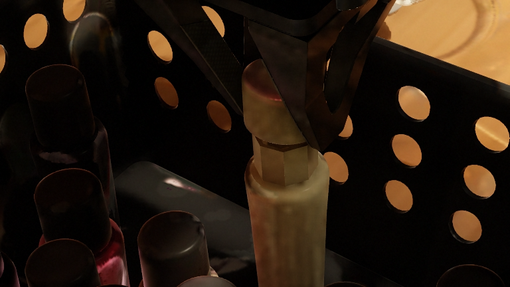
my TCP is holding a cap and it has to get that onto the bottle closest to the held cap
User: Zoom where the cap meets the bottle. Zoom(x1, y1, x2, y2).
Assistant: zoom(190, 70, 330, 210)
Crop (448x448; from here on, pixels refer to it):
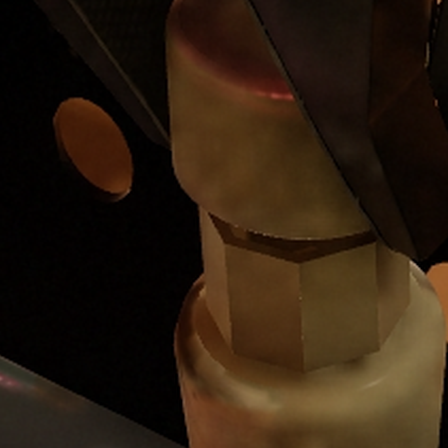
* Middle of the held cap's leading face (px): (302, 168)
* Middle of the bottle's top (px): (302, 193)
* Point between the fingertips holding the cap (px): (321, 165)
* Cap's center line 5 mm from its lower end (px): (302, 131)
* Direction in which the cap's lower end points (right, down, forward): [0.02, 0.78, 0.62]
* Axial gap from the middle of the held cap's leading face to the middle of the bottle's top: 3.8 mm
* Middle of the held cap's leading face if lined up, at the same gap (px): (301, 167)
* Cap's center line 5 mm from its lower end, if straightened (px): (300, 132)
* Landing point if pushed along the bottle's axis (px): (304, 194)
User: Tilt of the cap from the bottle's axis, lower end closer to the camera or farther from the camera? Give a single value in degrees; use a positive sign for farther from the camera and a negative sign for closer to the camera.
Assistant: -3
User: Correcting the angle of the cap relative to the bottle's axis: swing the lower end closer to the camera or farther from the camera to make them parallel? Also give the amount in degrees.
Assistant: 3° farther
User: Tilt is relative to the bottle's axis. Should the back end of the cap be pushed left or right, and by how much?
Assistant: Left, 2°
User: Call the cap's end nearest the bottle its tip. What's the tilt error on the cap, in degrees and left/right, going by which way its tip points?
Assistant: 2° left
